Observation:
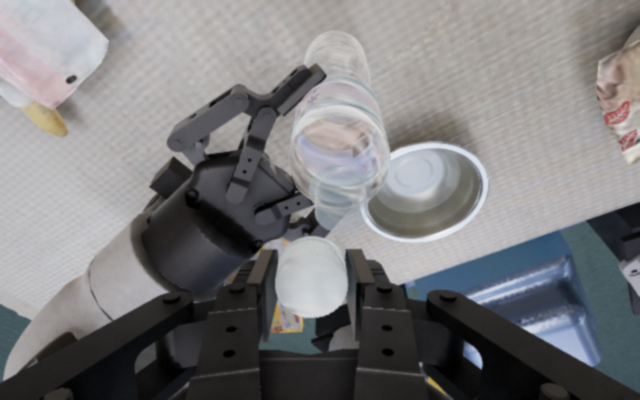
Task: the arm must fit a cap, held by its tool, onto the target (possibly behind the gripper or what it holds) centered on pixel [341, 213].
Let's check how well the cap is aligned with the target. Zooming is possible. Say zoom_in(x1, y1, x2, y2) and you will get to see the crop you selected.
zoom_in(220, 120, 430, 330)
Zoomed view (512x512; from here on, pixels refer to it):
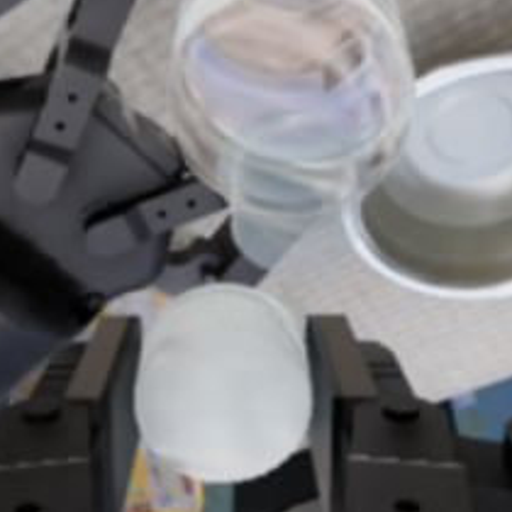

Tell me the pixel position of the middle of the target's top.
(296, 228)

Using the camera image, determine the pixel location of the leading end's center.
(223, 361)

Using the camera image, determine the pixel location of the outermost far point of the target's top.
(294, 275)

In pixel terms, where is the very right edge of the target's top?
(362, 227)

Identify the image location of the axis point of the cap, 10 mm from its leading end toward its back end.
(222, 388)

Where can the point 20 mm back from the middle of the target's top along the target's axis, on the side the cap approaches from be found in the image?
(300, 304)

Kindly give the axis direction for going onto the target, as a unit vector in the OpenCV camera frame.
[0.01, -0.63, 0.77]

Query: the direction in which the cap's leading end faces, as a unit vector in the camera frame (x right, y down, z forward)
[0.00, -0.29, 0.96]

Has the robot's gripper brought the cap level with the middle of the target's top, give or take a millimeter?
no

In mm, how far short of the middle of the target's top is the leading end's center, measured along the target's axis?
21.1 mm

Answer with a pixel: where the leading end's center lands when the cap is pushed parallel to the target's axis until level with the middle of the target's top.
(227, 279)

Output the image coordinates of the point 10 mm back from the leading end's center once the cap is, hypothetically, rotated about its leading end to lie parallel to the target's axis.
(222, 406)

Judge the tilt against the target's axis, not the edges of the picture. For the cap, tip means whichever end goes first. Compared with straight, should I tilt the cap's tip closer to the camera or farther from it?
Closer to the camera.

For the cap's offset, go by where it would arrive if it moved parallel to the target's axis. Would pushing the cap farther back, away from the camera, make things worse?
Yes

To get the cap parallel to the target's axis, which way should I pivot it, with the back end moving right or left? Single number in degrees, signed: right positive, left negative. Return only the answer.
-1

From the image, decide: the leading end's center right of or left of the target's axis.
left

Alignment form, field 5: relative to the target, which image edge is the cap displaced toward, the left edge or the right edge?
Left edge
